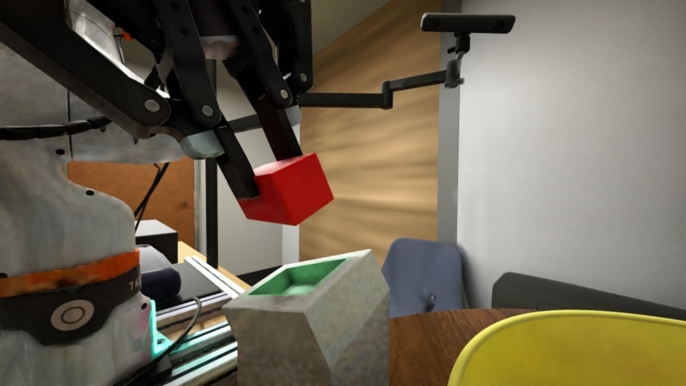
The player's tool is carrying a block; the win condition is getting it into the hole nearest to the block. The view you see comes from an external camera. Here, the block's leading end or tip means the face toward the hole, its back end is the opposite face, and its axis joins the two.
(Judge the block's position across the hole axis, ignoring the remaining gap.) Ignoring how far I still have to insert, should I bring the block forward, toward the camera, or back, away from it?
I should bring it forward.
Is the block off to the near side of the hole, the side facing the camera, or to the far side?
far
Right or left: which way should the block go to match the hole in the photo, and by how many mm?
Left, 13 mm
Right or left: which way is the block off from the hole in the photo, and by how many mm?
Right, 13 mm
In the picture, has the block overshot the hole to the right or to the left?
It has overshot to the right.
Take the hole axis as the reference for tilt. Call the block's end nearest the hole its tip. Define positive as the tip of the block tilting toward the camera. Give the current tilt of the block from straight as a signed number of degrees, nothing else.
-17
